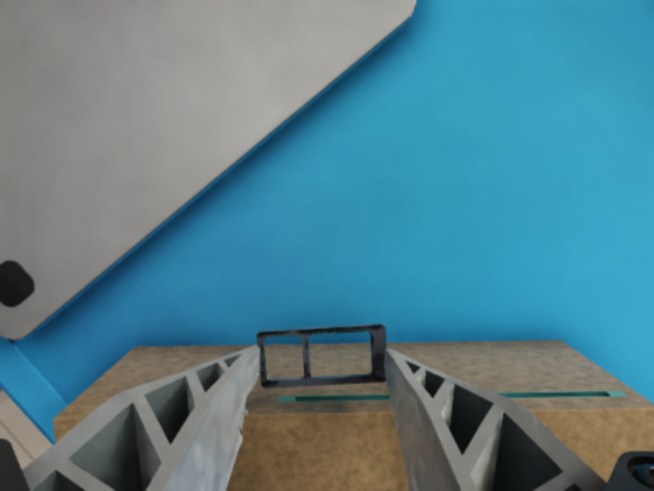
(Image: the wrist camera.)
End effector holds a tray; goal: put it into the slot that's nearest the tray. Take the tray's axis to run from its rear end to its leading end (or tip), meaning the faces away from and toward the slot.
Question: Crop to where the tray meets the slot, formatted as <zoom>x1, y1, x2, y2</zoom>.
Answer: <zoom>130, 101, 520, 491</zoom>
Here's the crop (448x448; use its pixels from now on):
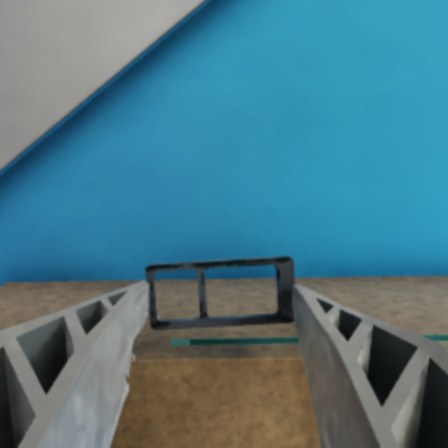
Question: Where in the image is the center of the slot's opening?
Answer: (260,340)
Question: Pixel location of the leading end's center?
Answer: (223,325)
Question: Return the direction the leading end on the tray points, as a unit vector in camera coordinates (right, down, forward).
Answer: [0.01, 0.99, 0.12]
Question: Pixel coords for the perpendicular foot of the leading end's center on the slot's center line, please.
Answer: (260,312)
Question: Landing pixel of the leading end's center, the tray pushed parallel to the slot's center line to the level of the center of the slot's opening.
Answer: (224,354)
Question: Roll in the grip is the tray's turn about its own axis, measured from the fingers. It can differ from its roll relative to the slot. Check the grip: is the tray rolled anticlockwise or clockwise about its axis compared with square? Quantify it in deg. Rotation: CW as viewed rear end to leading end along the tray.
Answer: anticlockwise, 7°
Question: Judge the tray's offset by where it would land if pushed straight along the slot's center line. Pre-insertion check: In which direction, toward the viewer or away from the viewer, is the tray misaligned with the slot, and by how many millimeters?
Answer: Toward the viewer, 6.5 mm
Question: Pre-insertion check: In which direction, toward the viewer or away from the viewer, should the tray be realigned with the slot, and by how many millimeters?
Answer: Away from the viewer, 6.5 mm
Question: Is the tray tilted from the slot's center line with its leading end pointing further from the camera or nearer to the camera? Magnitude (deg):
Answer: nearer, 1°
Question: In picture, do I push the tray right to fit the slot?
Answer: Yes
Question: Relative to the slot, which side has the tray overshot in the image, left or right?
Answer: Left
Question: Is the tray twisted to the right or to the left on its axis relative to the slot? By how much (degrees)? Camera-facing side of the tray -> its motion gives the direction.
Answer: right, 6°
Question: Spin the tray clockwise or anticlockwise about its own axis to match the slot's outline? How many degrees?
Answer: clockwise, 6°
